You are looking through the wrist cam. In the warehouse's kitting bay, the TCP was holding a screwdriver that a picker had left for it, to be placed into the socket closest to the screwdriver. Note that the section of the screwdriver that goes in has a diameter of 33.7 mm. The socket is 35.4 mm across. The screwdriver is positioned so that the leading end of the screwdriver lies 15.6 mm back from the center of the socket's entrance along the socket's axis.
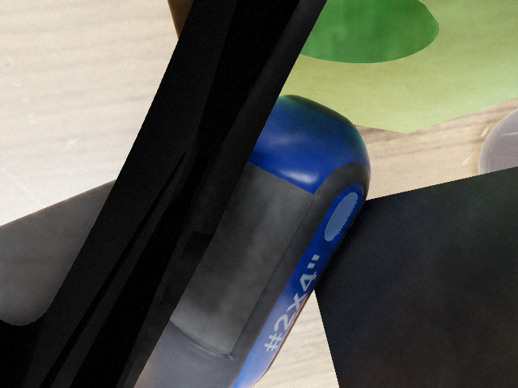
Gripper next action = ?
Swing the screwdriver's rear end 19° to the right and 8° nearer to the camera, pivoting on its leading end. Shift the screwdriver 2 mm to the right and 2 mm nearer to the camera. Then slide it straight in.

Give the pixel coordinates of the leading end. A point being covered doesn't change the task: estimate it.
[325, 106]

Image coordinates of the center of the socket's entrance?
[345, 31]

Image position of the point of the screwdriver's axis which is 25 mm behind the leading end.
[271, 208]

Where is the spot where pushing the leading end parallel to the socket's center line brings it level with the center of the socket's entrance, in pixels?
[336, 34]

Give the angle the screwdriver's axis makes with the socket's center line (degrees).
21
